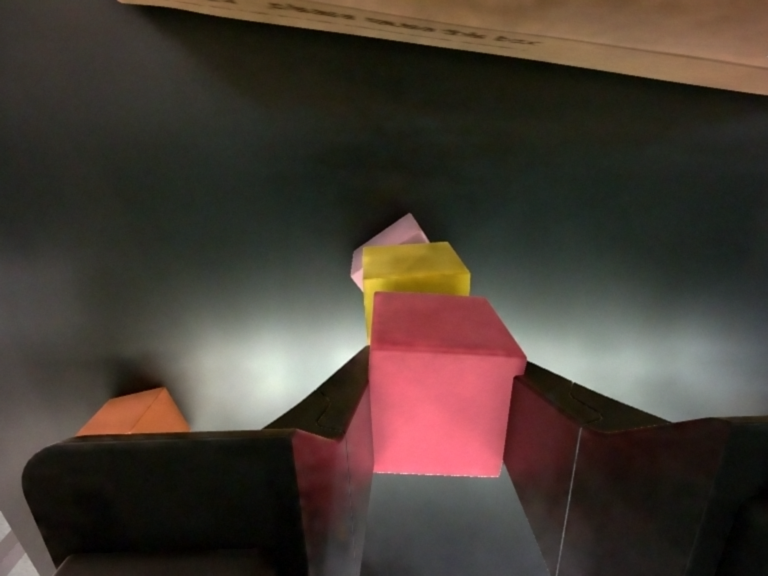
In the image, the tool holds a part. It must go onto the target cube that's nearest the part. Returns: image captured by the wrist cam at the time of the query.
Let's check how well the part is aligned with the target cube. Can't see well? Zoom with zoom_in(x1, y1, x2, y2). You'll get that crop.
zoom_in(250, 230, 520, 500)
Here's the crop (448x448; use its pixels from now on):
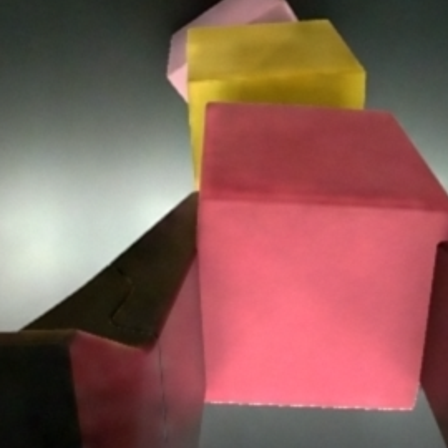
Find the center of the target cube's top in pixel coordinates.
(278, 154)
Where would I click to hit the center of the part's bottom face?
(288, 188)
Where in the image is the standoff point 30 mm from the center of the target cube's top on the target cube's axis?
(303, 247)
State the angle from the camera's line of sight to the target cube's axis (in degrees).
30
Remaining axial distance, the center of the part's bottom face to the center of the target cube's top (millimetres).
6.3 mm
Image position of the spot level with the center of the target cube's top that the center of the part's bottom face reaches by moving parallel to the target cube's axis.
(283, 172)
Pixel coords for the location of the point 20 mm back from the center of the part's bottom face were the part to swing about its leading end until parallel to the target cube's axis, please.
(306, 254)
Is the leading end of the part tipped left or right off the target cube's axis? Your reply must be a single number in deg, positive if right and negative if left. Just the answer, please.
2
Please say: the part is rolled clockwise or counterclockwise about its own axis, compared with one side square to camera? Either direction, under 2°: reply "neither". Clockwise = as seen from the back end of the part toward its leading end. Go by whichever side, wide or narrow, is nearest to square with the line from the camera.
clockwise
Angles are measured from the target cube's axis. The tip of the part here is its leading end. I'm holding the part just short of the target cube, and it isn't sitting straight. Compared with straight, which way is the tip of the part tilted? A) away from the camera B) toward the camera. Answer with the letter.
A
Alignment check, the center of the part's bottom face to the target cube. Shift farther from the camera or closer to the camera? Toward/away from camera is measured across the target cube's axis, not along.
closer
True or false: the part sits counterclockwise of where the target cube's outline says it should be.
False.
